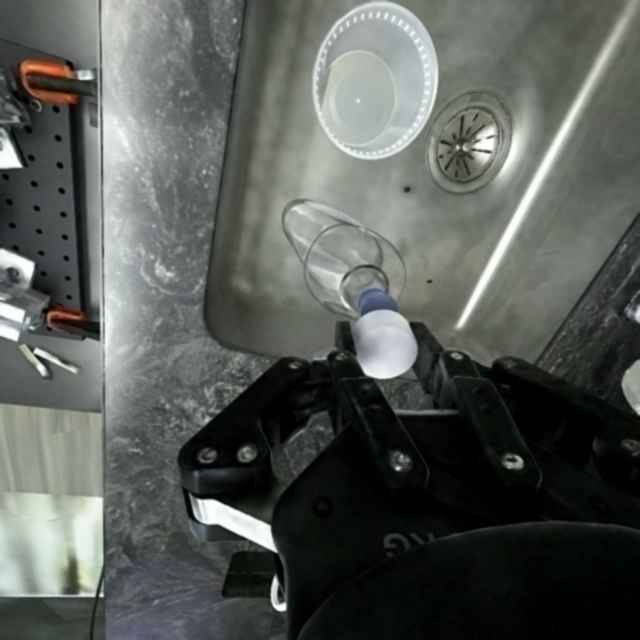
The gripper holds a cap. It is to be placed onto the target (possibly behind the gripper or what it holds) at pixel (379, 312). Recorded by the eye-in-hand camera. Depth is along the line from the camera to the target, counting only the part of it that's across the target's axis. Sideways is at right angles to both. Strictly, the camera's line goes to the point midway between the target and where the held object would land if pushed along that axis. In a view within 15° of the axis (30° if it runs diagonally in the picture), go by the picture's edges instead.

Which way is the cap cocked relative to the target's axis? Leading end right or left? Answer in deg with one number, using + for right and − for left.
6

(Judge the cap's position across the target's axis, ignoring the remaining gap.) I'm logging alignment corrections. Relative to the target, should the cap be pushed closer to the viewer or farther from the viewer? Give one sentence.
It should be pushed closer to the viewer.

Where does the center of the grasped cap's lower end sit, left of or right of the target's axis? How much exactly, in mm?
6.1 mm left

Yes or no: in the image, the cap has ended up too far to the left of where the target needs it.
Yes

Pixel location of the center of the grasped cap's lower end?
[380, 335]

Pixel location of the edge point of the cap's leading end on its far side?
[392, 356]

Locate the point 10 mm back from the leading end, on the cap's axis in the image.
[383, 346]

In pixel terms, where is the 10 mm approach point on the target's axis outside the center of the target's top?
[385, 321]

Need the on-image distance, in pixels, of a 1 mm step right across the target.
1.9

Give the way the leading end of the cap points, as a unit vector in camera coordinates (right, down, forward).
[0.00, -0.49, 0.87]

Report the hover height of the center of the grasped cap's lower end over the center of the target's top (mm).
4.9

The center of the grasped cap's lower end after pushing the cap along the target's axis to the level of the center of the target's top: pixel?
[377, 331]

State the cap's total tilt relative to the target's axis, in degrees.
7
